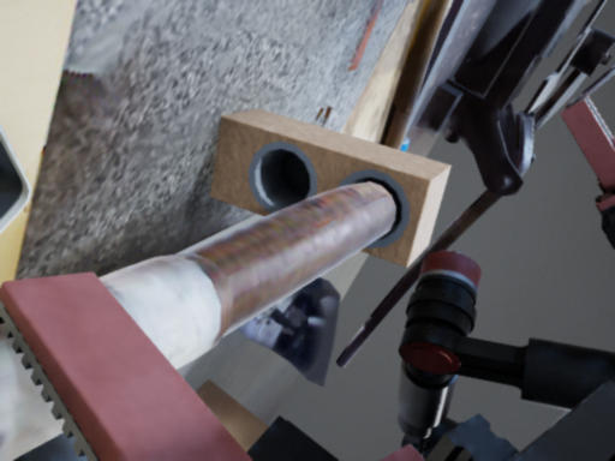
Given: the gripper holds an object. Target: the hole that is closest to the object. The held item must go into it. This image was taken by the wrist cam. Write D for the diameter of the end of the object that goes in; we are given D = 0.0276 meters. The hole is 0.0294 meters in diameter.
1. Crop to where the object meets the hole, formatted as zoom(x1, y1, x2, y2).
zoom(240, 180, 420, 360)
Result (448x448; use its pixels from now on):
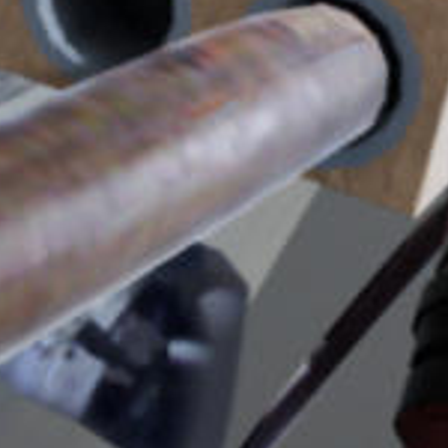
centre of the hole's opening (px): (323,73)
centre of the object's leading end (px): (320,75)
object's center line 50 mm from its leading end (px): (197,133)
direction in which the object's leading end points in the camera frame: [0.45, -0.20, 0.87]
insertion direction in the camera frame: [0.42, -0.26, 0.87]
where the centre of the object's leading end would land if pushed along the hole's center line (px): (324,72)
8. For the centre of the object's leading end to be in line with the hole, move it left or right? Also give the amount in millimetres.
left, 0.1 mm
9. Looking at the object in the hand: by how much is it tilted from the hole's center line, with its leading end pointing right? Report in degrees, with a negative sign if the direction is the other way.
2
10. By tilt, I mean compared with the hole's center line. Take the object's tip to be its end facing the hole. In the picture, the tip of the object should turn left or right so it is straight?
left
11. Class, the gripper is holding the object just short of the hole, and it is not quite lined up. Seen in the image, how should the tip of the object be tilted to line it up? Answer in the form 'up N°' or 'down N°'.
up 3°
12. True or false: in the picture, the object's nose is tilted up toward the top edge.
False
